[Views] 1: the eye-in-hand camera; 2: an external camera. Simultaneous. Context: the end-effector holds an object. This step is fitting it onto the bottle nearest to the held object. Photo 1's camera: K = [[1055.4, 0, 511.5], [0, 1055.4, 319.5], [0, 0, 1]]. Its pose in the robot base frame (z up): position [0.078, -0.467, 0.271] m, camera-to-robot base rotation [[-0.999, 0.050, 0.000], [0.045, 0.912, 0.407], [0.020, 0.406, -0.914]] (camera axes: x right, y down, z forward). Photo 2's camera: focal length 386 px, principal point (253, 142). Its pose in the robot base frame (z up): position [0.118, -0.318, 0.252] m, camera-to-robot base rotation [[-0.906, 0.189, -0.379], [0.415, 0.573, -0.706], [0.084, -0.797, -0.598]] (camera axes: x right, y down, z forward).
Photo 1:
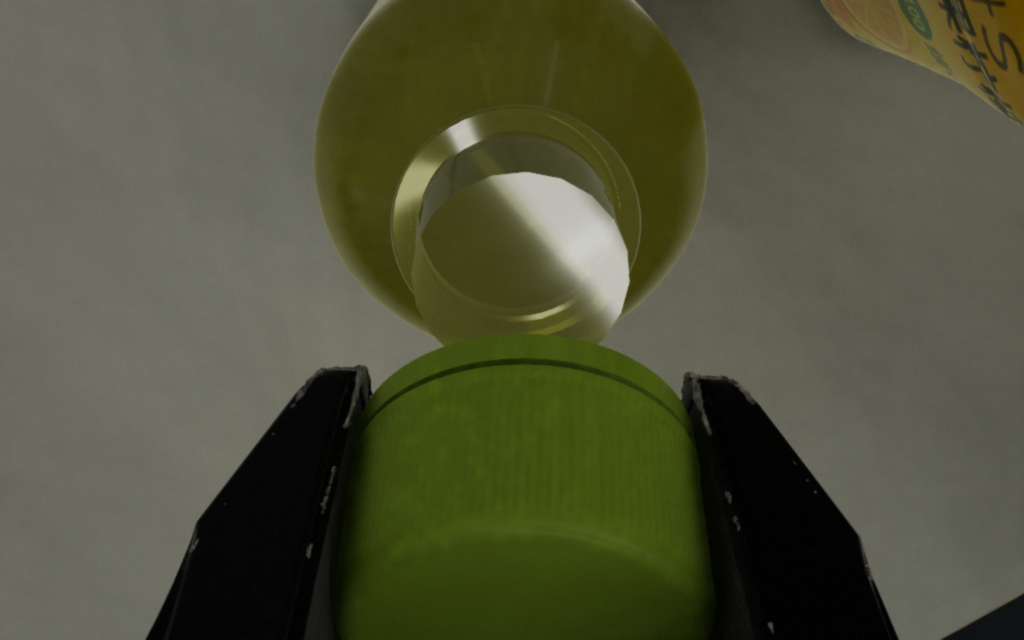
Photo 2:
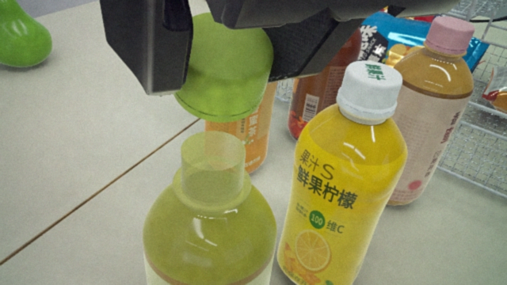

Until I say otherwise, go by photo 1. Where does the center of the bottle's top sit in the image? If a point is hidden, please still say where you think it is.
(521, 278)
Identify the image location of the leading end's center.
(524, 450)
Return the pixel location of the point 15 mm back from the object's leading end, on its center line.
(523, 601)
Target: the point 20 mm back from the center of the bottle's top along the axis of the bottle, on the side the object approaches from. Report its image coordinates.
(527, 357)
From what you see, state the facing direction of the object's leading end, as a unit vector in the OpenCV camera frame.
[0.01, -0.69, 0.73]
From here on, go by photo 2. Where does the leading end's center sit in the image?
(218, 86)
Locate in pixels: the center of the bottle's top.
(213, 149)
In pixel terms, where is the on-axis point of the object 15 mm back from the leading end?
(223, 51)
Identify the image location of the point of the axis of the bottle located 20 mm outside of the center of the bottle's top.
(214, 103)
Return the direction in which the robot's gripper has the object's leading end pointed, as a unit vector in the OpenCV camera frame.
[-0.17, 0.55, 0.81]
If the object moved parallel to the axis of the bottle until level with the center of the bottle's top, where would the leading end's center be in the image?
(216, 157)
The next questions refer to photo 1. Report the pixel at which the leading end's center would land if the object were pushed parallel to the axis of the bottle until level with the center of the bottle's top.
(516, 316)
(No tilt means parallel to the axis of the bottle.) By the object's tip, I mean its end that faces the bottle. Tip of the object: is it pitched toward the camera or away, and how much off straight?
Toward, 19°
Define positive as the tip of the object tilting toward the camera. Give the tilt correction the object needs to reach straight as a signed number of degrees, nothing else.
-19
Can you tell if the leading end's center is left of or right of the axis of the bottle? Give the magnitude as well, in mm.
left, 0.8 mm
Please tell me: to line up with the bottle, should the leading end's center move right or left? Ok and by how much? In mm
right, 0.8 mm
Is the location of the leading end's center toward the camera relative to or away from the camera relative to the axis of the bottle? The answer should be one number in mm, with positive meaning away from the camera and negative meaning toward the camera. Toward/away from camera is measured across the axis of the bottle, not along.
4.6
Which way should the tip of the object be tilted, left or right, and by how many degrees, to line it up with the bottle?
Left, 3 degrees
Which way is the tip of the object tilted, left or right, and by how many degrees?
Right, 3 degrees
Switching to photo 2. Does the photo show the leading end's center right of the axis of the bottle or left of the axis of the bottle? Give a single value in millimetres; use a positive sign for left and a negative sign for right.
-1.0
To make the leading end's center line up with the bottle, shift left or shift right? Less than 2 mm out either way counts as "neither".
neither
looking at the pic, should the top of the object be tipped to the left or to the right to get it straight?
left
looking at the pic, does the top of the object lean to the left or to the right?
right
